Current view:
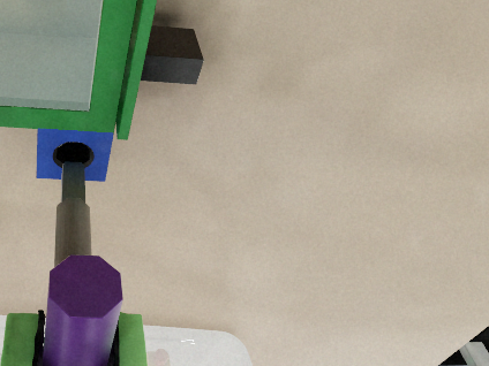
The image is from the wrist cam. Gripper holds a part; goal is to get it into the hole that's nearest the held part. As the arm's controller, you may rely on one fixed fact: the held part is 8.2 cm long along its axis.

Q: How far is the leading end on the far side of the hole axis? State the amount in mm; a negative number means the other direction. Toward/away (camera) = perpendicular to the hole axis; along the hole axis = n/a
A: -1.7
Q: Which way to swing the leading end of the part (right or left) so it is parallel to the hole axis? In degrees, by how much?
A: Right, 1°
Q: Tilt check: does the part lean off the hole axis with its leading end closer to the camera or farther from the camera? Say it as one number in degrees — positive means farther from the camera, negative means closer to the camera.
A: 6
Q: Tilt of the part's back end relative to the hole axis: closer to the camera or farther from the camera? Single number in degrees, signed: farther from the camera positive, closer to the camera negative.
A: -6
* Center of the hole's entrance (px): x=73, y=156
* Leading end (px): x=72, y=167
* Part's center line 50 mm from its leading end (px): x=72, y=283
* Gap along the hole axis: 7.4 mm
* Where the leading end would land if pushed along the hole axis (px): x=73, y=153
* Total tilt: 6°
